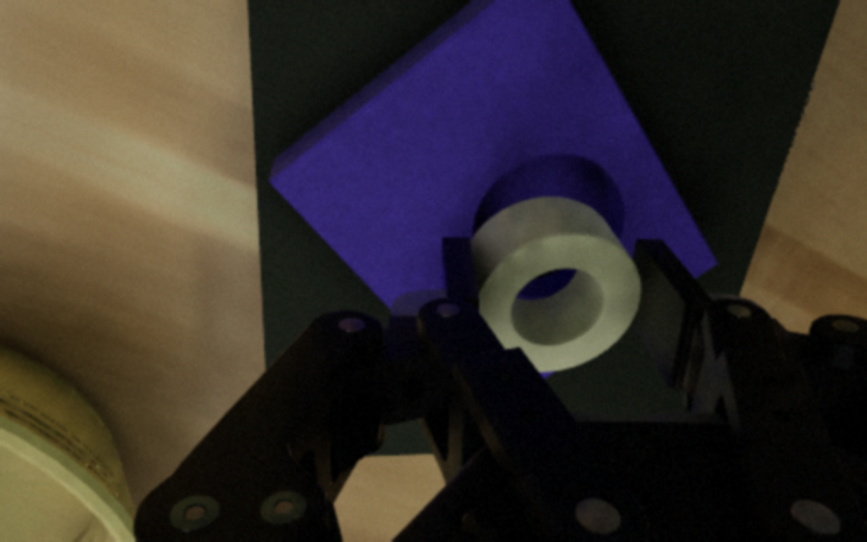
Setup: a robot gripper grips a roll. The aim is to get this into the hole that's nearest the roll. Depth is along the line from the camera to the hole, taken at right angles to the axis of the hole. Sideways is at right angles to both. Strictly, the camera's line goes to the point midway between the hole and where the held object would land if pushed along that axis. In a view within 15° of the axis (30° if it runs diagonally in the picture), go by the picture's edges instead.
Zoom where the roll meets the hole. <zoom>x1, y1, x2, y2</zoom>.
<zoom>300, 0, 700, 400</zoom>
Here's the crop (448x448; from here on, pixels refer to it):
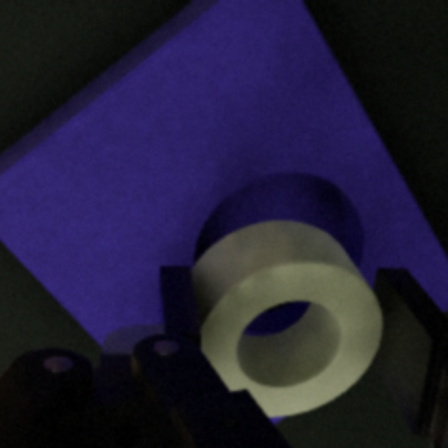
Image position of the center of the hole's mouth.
x=279, y=256
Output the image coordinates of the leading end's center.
x=266, y=297
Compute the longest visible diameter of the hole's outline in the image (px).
178 px
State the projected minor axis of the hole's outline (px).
152 px
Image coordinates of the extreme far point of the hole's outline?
x=320, y=316
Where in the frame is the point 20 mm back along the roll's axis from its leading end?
x=290, y=346
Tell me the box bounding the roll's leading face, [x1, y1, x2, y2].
[179, 219, 351, 366]
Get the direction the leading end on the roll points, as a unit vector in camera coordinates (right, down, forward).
[-0.13, -0.56, 0.82]
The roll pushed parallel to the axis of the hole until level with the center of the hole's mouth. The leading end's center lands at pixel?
x=251, y=273
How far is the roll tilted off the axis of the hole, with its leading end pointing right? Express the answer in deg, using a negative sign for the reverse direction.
4
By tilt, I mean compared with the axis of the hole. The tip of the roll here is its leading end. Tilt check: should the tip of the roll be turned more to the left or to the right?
left
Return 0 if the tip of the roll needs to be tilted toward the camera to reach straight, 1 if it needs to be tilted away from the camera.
1
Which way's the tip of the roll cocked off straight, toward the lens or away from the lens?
Toward
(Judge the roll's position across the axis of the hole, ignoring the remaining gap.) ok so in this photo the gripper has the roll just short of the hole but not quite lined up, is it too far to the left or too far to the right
too far to the left
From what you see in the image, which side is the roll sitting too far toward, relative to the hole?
The left
